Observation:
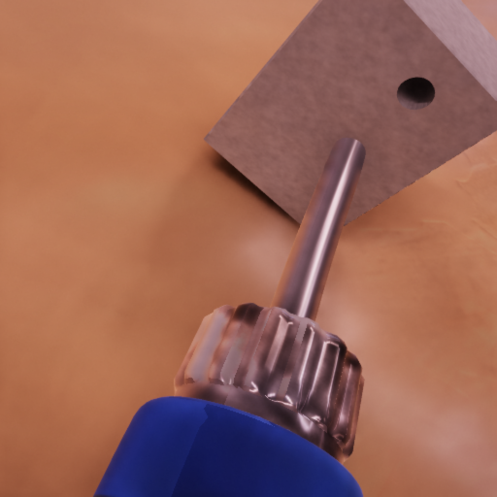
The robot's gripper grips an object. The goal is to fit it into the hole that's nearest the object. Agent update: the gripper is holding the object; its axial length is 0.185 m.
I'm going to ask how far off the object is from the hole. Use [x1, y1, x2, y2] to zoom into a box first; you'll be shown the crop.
[237, 30, 497, 290]
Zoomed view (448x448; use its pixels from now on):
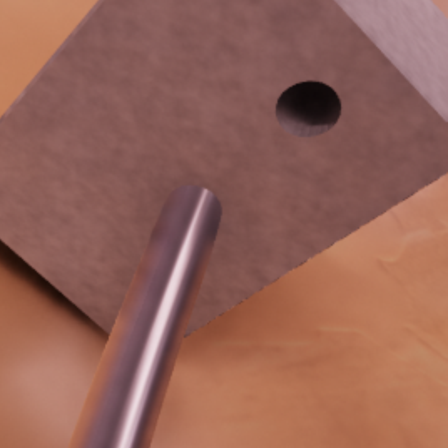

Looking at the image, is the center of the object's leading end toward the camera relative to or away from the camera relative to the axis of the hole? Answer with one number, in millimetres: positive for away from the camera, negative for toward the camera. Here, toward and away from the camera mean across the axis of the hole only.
4.3

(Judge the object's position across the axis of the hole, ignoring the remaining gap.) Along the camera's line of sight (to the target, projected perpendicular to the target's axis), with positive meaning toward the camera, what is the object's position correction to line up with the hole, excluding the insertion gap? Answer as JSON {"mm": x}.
{"mm": 4.3}

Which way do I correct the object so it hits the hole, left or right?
right

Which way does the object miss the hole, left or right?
left

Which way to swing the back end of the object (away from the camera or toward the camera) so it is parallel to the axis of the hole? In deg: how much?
toward, 4.2°

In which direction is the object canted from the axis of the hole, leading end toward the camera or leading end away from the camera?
toward

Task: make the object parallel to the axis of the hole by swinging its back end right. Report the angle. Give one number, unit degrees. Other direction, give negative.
-3.4

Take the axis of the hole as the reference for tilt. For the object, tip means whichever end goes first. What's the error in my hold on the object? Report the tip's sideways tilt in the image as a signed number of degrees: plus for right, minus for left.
-3.4°
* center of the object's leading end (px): [192, 209]
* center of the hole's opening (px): [307, 109]
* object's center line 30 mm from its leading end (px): [139, 373]
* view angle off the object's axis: 38.6°
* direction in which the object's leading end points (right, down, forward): [0.33, -0.74, 0.59]
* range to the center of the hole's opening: 13.5 cm
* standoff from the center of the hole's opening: 27.0 mm
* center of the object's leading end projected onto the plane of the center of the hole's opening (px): [234, 115]
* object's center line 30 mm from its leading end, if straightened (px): [128, 355]
